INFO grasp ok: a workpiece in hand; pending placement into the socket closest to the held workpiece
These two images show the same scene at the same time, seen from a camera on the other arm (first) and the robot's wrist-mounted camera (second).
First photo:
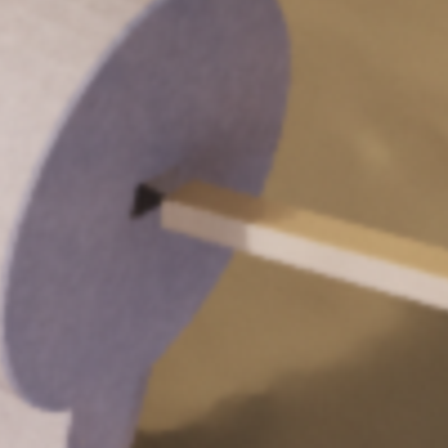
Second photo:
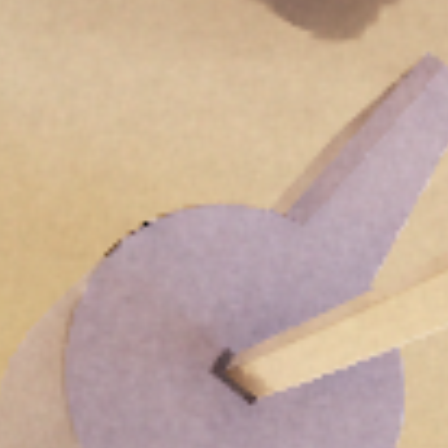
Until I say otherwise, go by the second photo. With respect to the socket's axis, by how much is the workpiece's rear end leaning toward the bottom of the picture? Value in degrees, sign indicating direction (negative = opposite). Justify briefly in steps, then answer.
Leading end at [248, 375]
50 mm back along its center line: [338, 331]
If it were straight, that would be at [393, 271]
The difference has a component of 63.7 px toward the bottom of the picture
At about 8.78 px/mm, that's 63.7 / 8.78 = 7.3 mm
Its rear end leans asin(7.3 / 50) = 8° that way, so its leading end points toward the top of the picture
Answer: 8
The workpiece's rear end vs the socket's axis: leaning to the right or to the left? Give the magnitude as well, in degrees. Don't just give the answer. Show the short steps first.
Leading end at [248, 375]
50 mm back along its center line: [338, 331]
If it were straight, that would be at [393, 271]
The difference has a component of 52.0 px to the left
At about 8.43 px/mm, that's 52.0 / 8.43 = 6.2 mm
Its rear end leans asin(6.2 / 50) = 7° that way, so its leading end points to the right
Answer: left, 7°
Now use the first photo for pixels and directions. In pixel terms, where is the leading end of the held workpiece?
[178, 203]
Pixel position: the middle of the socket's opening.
[154, 192]
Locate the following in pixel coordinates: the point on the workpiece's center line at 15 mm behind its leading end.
[309, 239]
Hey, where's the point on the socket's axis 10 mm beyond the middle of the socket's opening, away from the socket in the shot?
[237, 234]
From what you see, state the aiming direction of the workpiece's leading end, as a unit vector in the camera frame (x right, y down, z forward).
[-0.86, -0.16, 0.48]
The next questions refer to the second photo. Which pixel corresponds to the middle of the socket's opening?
[239, 376]
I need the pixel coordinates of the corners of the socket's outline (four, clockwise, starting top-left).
[225, 346], [269, 381], [252, 406], [208, 371]
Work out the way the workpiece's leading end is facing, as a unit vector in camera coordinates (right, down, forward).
[-0.26, 0.28, 0.92]
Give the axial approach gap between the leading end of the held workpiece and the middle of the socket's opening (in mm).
3.1 mm
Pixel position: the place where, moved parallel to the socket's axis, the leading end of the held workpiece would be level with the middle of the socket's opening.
[240, 381]
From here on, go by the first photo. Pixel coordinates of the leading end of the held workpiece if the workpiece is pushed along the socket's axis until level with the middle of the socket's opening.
[152, 190]
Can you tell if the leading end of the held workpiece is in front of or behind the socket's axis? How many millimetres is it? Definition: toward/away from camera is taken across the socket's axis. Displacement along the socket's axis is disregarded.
in front, 0.6 mm
